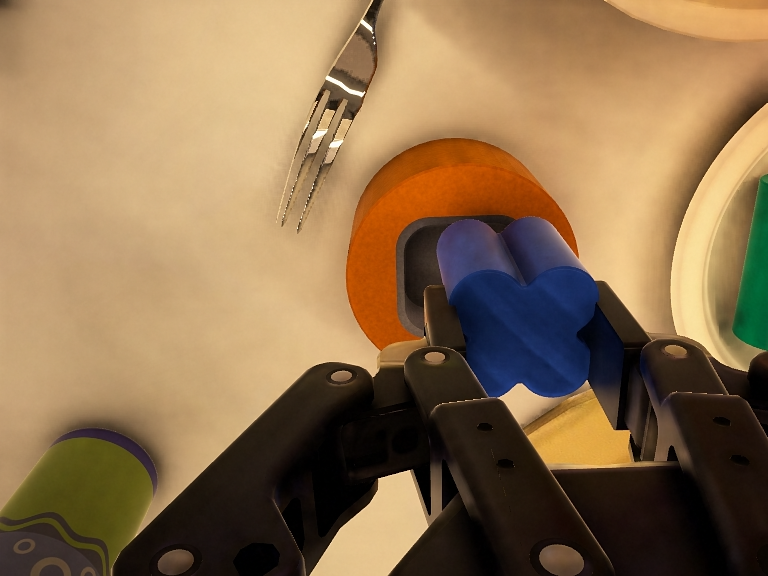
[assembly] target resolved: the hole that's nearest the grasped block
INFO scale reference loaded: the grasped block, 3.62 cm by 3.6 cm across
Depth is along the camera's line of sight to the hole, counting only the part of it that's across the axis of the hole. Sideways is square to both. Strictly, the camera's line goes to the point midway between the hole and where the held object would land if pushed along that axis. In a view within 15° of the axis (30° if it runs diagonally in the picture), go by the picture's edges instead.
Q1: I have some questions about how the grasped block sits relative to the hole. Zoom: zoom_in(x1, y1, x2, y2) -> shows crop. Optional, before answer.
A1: zoom_in(310, 50, 630, 370)
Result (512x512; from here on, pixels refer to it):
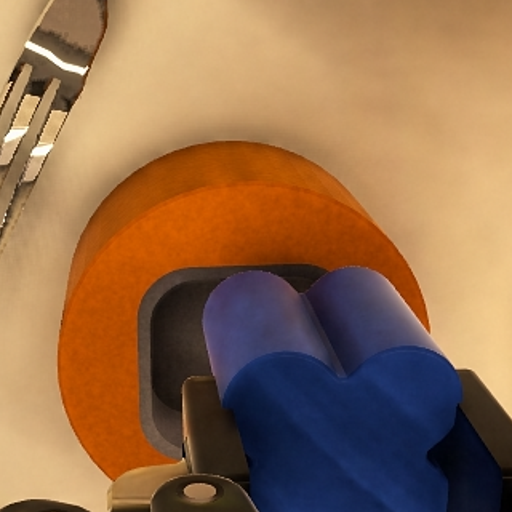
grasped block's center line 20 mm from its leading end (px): x=318, y=405
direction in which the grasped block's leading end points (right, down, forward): [0.00, -0.41, 0.91]
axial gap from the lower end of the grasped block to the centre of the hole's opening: 15.0 mm
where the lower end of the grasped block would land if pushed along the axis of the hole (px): x=287, y=331
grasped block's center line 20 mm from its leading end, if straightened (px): x=317, y=405
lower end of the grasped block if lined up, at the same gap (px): x=251, y=397

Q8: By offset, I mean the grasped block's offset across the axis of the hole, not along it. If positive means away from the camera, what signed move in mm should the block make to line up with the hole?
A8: +4.4 mm

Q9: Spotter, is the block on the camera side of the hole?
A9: Yes

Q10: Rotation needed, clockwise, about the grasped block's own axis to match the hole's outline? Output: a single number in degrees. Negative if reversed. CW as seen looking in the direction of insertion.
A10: 1

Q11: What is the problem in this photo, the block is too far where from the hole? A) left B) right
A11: B
